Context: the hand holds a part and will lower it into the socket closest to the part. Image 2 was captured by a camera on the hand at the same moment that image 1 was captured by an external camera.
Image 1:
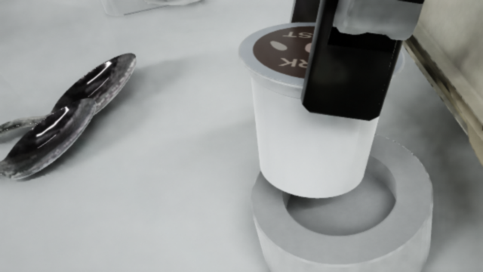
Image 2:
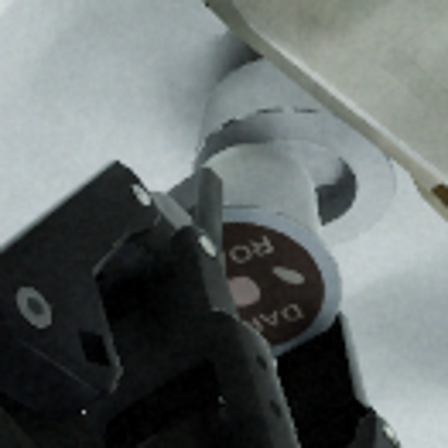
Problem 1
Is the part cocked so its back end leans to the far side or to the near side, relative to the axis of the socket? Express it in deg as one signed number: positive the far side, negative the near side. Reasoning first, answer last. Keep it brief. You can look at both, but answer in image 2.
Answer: If it were straight, the part would be seen about 48° from end-on
It's seen about 33° from end-on
Its back end leans 48 - 33 = 15° to the near side, so its leading end points to the far side
Answer: -15

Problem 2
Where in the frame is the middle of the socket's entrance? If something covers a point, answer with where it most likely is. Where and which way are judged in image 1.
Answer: [338, 189]

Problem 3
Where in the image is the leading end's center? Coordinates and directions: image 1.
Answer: [311, 166]

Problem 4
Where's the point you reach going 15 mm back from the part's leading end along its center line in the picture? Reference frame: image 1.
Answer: [314, 130]

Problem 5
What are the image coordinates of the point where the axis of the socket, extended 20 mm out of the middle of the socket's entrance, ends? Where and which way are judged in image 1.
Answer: [334, 149]

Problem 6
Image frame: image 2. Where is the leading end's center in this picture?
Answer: [254, 196]

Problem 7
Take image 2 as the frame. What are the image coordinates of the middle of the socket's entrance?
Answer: [292, 187]

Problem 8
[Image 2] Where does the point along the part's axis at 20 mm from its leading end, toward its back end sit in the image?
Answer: [249, 234]

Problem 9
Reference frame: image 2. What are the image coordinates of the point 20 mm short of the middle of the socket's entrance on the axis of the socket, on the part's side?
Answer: [287, 237]

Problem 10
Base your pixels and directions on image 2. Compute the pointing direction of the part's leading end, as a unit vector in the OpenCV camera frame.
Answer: [0.09, -0.58, 0.81]

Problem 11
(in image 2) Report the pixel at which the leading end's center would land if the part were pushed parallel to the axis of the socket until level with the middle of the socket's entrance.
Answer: [256, 183]

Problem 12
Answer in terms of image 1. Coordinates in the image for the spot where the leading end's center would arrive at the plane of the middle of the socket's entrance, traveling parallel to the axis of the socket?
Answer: [313, 177]

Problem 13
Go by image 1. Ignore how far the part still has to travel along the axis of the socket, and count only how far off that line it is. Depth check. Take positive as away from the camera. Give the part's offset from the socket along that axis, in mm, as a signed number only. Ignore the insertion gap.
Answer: +7.3

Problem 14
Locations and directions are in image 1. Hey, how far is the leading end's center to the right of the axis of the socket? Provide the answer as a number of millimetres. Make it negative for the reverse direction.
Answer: -8.4

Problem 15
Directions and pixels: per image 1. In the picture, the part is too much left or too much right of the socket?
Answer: Too much left
